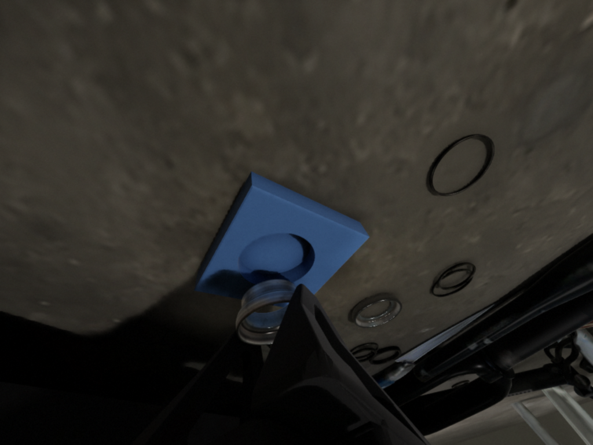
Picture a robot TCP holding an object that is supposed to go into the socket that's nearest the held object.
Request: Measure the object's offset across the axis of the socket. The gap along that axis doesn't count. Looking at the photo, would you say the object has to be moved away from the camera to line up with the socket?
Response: No
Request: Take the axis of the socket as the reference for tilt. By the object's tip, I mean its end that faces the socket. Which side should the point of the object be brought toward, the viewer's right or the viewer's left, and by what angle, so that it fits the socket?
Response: The viewer's right, 5°
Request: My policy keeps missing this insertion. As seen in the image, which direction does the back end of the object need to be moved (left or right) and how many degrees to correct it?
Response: Left, 5 degrees
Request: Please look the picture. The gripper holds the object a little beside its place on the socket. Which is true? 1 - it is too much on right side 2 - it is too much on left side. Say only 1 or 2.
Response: 2
